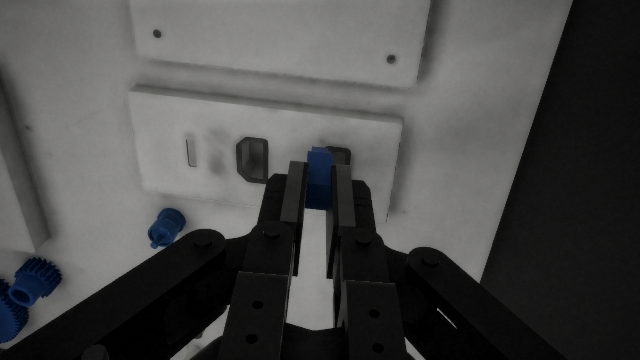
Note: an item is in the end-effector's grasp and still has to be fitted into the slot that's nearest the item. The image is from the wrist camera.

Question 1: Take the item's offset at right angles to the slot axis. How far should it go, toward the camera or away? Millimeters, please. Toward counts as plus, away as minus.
-7.1 mm

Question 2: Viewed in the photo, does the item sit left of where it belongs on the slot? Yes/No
Yes

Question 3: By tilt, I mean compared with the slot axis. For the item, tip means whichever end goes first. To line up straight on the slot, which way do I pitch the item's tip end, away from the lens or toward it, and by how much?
Toward the lens, 10°

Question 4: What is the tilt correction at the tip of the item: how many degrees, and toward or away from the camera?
10° toward the camera

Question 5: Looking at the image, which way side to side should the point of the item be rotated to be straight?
Right
